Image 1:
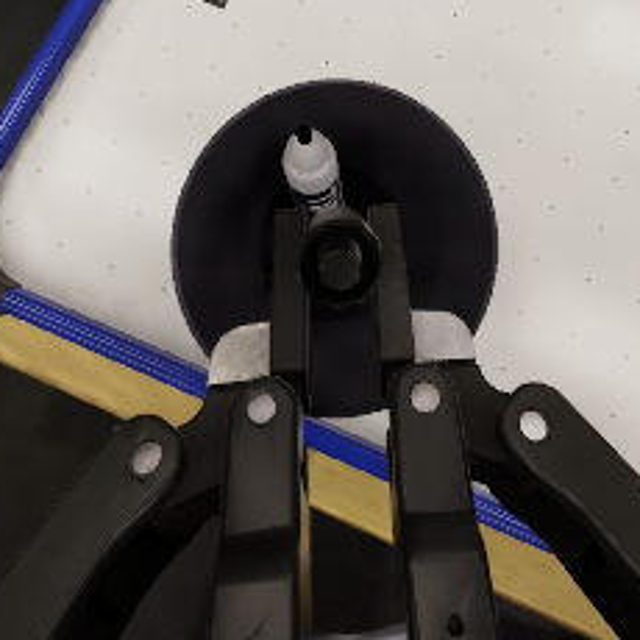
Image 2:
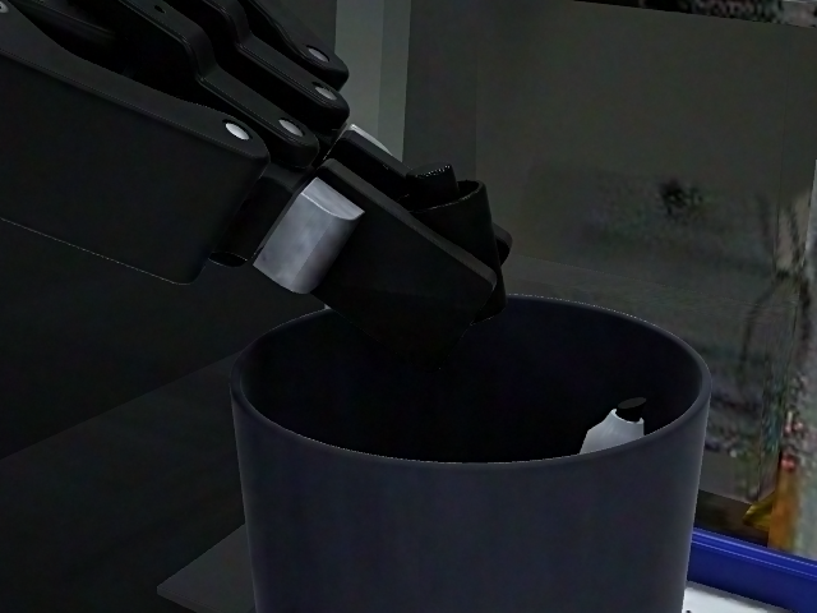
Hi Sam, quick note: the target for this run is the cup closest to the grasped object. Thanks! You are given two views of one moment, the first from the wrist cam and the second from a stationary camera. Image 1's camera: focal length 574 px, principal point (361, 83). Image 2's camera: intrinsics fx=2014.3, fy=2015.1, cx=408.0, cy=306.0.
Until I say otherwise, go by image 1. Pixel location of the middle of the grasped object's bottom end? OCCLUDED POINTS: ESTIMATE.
(337, 237)

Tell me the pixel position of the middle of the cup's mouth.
(337, 234)

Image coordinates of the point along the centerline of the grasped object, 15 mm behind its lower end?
(339, 253)

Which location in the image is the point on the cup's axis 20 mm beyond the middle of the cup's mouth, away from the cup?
(338, 232)

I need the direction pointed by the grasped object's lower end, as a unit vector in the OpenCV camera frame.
[-0.06, 0.03, 1.00]

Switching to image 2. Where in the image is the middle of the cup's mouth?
(469, 369)

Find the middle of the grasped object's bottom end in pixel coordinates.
(465, 314)

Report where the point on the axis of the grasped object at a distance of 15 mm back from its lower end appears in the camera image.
(445, 237)

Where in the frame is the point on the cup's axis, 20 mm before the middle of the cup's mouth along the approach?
(470, 266)

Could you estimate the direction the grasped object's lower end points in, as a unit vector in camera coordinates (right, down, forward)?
[0.25, 0.93, 0.27]

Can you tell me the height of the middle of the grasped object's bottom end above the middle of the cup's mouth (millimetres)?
10.7

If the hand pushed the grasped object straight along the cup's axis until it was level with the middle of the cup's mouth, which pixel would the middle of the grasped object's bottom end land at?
(465, 368)

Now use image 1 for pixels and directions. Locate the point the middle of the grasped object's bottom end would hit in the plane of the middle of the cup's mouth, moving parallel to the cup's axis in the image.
(337, 238)

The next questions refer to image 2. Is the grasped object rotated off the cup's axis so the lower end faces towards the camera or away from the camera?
Towards

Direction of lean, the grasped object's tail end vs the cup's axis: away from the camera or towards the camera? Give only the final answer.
Away

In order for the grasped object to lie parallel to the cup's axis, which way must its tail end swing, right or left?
Right

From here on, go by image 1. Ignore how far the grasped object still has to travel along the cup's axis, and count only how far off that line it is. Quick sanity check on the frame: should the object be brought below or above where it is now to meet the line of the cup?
Above

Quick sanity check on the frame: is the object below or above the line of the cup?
Below
